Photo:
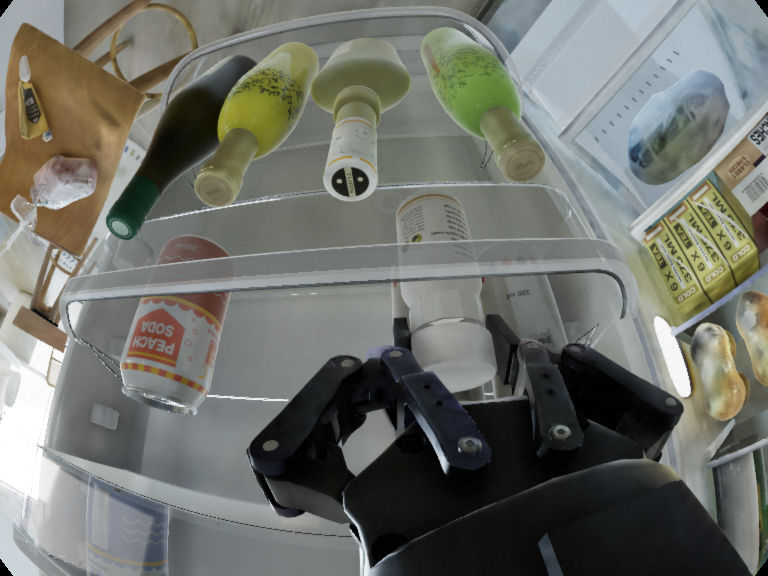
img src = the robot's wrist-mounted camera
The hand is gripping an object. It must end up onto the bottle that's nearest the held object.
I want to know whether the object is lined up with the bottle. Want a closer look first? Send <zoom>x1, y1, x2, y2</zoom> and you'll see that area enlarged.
<zoom>380, 260, 520, 400</zoom>
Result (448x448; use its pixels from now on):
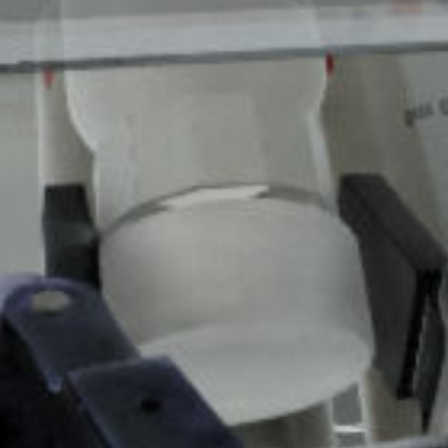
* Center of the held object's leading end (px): (220, 270)
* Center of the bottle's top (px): (218, 241)
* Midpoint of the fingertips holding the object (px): (208, 232)
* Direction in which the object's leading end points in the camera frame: [-0.01, -0.79, 0.62]
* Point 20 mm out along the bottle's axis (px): (232, 362)
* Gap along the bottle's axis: 3.4 mm
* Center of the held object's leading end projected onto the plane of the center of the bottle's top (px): (217, 251)

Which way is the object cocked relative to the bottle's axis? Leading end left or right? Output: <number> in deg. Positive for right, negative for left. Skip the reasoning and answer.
0

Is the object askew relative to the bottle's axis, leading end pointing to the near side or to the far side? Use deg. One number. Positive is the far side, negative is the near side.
5

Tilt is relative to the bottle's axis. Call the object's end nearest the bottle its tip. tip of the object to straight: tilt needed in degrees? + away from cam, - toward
-5°

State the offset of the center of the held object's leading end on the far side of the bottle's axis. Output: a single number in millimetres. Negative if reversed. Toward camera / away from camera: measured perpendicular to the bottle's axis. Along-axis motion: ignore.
3.9

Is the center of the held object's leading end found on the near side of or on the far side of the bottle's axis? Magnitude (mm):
Far side, 3.9 mm

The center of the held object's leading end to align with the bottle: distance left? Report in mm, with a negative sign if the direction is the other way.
-0.4
